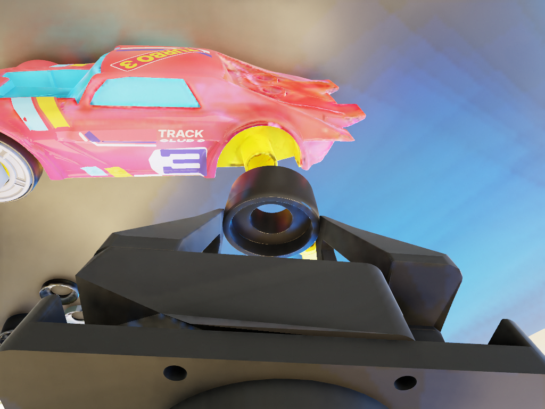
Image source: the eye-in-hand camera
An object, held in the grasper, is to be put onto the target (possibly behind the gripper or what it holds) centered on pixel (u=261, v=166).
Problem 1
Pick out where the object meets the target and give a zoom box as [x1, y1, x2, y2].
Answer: [200, 140, 340, 280]
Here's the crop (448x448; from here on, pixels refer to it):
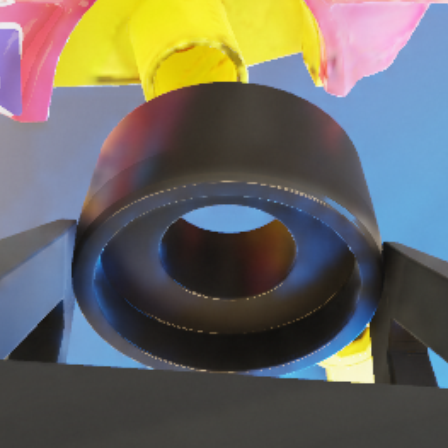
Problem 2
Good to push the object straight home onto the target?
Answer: No. Tilt the object's rear end 13° right and 3° closer to the camera, pivoting on its leading end. Then slide it straight on.
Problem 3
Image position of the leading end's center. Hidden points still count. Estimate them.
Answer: (228, 186)
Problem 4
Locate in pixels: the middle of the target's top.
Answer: (196, 85)
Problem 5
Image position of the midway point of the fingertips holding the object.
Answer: (226, 269)
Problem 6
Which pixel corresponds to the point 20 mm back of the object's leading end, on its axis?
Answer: (227, 277)
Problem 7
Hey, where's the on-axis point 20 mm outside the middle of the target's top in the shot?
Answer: (215, 145)
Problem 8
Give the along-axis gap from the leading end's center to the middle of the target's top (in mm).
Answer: 31.9 mm
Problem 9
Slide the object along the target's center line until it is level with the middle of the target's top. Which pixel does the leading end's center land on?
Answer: (197, 84)
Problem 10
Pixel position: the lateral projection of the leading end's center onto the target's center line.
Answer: (228, 186)
